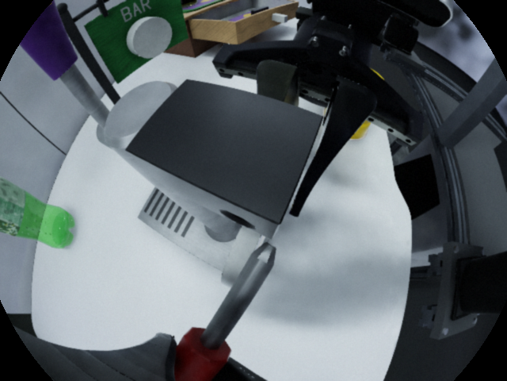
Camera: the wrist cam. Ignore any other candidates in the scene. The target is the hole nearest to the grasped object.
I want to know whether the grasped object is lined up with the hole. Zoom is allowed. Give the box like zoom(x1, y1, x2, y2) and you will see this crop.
zoom(200, 170, 380, 350)
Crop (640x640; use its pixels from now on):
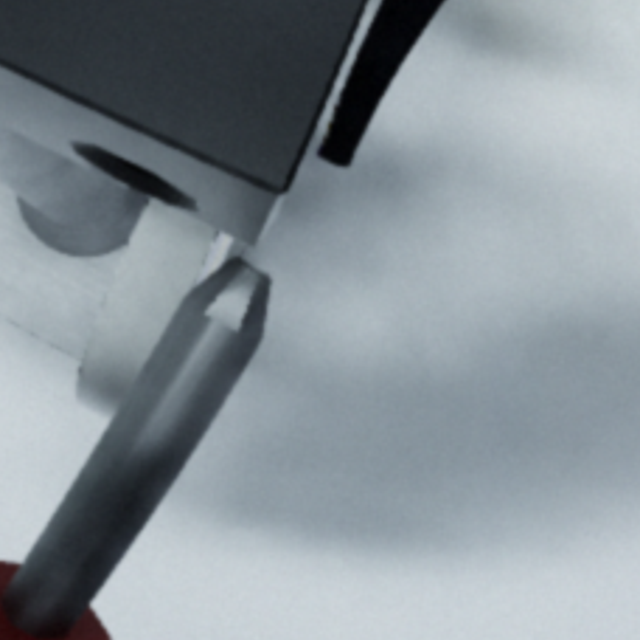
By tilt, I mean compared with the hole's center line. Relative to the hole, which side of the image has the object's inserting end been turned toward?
Right
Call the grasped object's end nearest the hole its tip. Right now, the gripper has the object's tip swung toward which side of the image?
Right
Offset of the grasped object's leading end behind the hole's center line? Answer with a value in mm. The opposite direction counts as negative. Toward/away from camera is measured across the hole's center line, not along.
3.7
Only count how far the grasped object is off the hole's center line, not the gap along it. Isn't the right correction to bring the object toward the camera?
Yes
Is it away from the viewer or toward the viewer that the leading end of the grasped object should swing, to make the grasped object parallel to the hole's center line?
away
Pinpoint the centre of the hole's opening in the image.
(136,172)
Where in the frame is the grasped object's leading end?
(253,265)
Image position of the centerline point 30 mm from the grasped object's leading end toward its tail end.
(56,582)
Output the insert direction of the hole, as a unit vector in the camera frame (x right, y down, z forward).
[0.44, -0.84, 0.32]
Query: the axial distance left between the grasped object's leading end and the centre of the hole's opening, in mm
1.7 mm
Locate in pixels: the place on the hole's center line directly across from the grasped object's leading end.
(124,196)
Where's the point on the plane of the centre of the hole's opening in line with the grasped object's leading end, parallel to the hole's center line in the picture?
(263,242)
